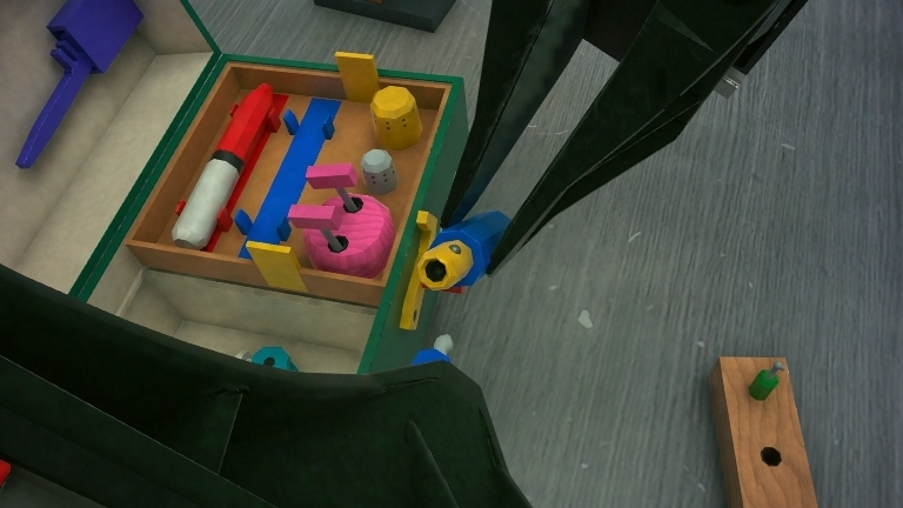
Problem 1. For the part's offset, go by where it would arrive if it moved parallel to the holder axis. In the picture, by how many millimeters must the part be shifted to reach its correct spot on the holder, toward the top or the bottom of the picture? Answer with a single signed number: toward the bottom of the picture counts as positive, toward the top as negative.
-12.3 mm
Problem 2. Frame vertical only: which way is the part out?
Toward the bottom
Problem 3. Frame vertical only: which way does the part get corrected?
Toward the top
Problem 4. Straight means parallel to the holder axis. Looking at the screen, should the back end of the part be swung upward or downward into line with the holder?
upward
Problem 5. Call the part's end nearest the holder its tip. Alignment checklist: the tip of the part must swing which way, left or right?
right
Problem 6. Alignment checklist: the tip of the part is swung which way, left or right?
left
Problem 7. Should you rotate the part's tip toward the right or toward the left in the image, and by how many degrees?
Toward the right, 7.2°
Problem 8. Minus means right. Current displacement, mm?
-9.1 mm
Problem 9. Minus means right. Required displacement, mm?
9.1 mm
